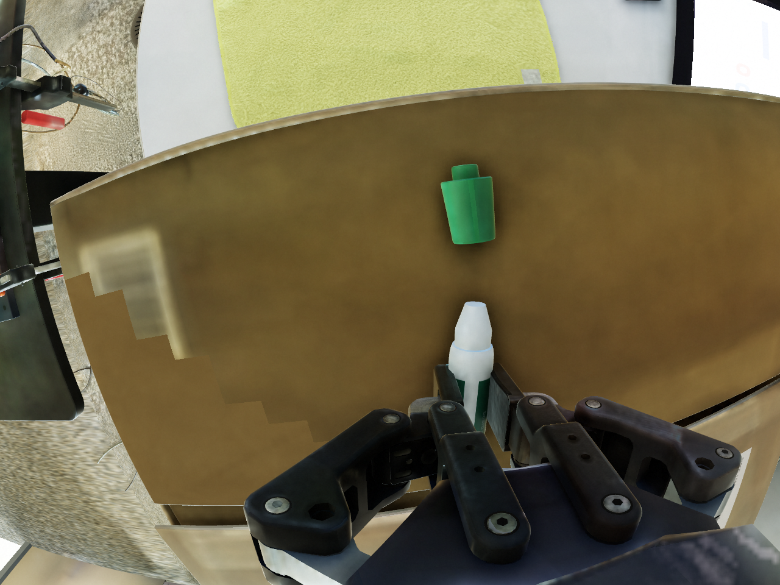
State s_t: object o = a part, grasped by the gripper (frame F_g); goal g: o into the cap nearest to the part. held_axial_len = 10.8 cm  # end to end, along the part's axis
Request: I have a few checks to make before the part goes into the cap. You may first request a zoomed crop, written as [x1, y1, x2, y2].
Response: [310, 190, 570, 450]
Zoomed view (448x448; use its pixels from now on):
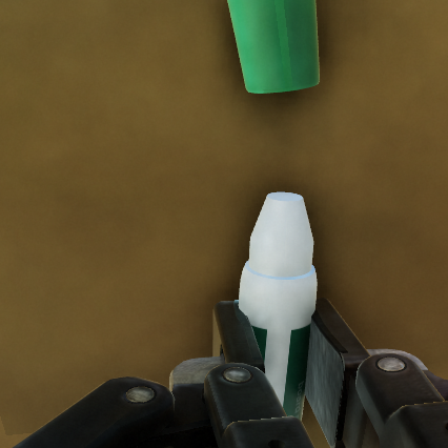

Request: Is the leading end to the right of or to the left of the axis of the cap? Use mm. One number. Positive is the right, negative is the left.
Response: -2.2

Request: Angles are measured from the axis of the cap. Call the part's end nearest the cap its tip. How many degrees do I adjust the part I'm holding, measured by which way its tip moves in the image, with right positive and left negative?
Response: -9°

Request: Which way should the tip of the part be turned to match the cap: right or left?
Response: Left
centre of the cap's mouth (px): (283, 86)
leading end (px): (285, 196)
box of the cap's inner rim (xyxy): [249, 81, 316, 92]
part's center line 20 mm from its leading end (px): (278, 280)
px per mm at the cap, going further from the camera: 0.6
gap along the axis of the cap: 24.0 mm
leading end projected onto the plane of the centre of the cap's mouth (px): (273, 89)
